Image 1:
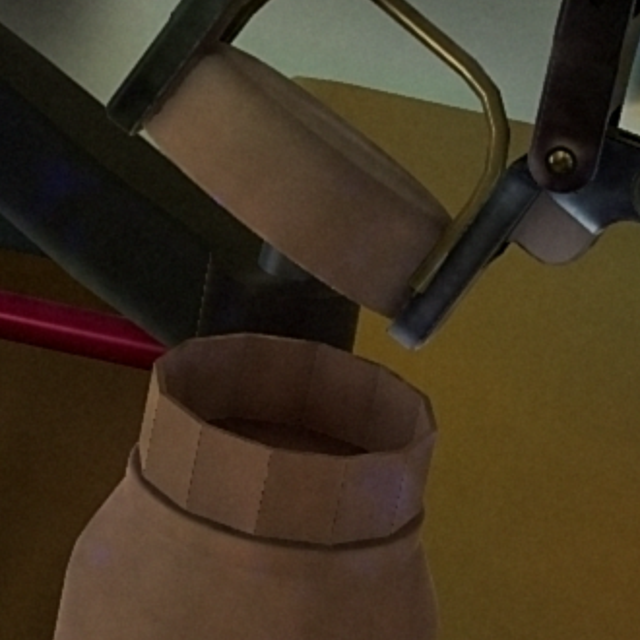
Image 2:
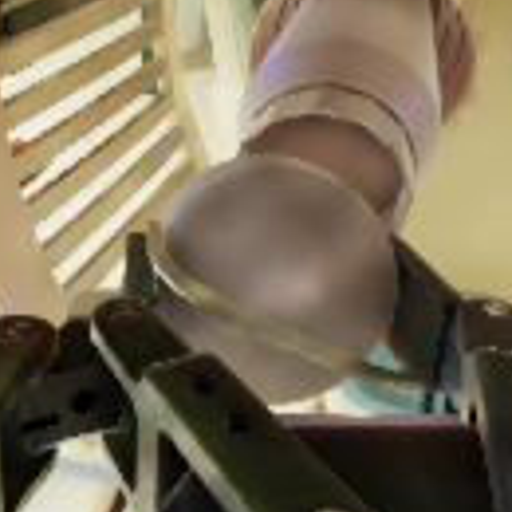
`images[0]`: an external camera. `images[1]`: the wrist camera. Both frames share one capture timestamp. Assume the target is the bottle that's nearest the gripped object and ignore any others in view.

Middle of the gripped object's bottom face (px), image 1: (271, 219)
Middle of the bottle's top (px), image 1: (295, 394)
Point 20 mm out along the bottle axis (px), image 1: (316, 296)
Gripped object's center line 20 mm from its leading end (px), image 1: (339, 132)
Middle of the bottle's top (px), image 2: (317, 189)
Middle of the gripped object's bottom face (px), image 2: (259, 264)
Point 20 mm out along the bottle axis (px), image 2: (307, 225)
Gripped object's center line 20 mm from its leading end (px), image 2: (277, 296)
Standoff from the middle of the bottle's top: 34 mm
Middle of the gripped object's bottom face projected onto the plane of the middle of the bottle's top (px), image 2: (282, 199)
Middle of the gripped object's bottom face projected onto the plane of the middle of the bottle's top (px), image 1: (237, 390)
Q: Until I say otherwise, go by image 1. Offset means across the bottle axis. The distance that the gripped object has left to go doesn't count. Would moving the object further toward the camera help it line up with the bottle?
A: No
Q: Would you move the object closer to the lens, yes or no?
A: No
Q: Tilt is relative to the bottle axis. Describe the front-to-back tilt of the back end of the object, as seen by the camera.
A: Leaning away from the camera
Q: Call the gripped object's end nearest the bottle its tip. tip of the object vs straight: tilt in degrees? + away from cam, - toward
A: -14°
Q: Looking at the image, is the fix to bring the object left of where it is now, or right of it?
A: The fix is to bring it right.
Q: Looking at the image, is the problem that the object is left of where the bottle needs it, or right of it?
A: It's left of it.
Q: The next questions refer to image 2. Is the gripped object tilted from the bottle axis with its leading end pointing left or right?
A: Left
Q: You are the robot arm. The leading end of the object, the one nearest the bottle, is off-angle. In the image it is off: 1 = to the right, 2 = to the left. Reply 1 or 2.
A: 2
